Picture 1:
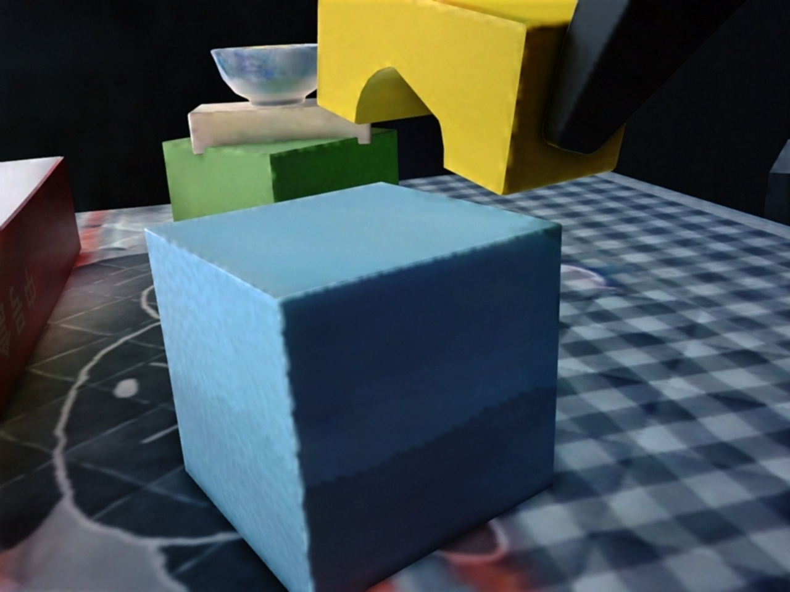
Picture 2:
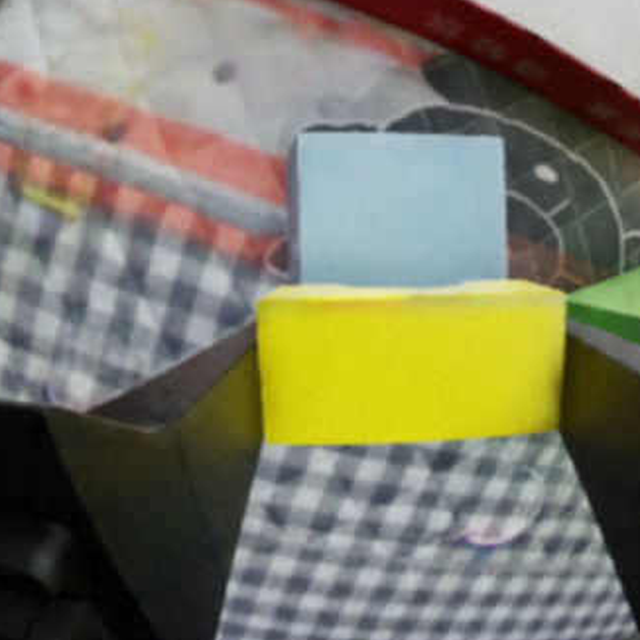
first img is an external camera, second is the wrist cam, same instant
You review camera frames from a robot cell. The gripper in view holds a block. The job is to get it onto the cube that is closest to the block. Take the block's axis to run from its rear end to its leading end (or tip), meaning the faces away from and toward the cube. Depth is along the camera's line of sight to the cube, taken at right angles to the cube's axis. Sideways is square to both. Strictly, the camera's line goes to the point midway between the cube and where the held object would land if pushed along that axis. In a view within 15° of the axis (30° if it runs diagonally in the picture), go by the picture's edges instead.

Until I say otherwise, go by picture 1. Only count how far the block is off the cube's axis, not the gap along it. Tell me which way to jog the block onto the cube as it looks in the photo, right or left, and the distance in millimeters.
Left, 22.5 millimeters
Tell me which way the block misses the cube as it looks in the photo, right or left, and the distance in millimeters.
Right, 22.5 millimeters
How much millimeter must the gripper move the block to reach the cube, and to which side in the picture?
22.5 mm to the left
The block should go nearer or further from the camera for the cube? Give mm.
Nearer, 8.0 mm.
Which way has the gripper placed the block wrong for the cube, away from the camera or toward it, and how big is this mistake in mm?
Away from the camera, 8.0 mm.
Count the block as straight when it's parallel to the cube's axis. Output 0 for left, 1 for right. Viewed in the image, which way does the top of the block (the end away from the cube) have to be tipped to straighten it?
0
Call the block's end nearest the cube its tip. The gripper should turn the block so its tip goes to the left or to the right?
So the tip goes to the right.
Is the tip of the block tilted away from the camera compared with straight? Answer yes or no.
yes
